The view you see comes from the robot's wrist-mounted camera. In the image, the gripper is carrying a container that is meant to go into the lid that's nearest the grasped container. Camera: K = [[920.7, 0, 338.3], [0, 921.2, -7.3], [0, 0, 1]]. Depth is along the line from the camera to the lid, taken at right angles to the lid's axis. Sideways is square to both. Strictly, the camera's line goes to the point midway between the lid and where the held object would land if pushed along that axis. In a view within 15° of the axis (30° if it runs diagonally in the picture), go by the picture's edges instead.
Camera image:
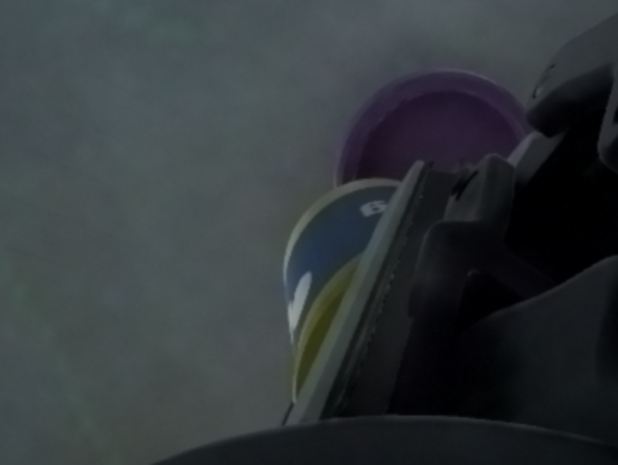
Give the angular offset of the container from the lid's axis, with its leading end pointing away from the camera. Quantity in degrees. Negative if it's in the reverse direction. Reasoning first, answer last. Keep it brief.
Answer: If it were straight, the container would be seen about 26° from end-on
It's seen about 27° from end-on
Its rear end leans 27 - 26 = 1° away from the camera, so its leading end points toward the camera
So: -1

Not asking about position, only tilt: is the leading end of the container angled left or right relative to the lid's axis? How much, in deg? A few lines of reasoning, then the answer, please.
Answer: Leading end at (370, 262)
10 mm back along its center line: (380, 283)
If it were straight, that would be at (378, 282)
The difference has a component of 0.8 px right
At about 4.96 px/mm, that's 0.8 / 4.96 = 0.2 mm
Its rear end leans asin(0.2 / 10) = 1° that way, so its leading end points left
So: 1° left
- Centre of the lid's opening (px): (445, 182)
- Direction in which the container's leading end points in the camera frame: [-0.17, -0.13, 0.98]
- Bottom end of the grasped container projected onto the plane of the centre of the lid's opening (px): (357, 233)
